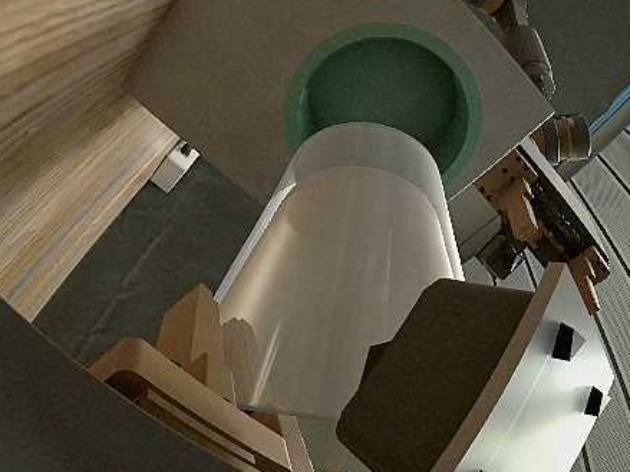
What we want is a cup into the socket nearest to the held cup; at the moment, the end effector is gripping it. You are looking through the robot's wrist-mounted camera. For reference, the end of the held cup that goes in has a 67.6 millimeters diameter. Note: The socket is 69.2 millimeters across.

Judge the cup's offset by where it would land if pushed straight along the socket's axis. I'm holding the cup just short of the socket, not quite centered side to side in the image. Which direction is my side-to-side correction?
Rightward.

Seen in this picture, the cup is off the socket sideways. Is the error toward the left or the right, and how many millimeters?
Toward the left, 7.2 mm

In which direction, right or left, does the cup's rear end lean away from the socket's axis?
left

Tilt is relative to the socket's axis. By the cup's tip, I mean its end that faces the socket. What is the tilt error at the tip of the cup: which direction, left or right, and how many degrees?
Right, 3.9°

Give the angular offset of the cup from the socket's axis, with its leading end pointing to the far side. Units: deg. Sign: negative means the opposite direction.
-16.9

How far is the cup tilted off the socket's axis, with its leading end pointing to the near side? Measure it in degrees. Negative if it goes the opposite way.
+16.9

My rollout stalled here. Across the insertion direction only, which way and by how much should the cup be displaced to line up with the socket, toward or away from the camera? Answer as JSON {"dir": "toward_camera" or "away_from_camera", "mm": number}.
{"dir": "toward_camera", "mm": 20.1}

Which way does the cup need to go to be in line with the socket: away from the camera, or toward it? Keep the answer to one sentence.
It needs to go toward the camera.
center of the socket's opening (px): (383,122)
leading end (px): (365,178)
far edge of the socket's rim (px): (381,197)
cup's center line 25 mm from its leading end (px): (358,227)
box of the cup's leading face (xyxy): [293, 120, 438, 224]
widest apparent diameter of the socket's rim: 171 px
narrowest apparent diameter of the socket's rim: 159 px
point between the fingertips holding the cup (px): (209,321)
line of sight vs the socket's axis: 22.0 degrees
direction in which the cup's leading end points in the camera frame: [0.21, -0.70, 0.69]
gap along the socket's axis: 9.5 mm
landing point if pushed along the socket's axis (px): (365,167)
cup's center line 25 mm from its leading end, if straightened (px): (363,212)
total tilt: 17.3 degrees
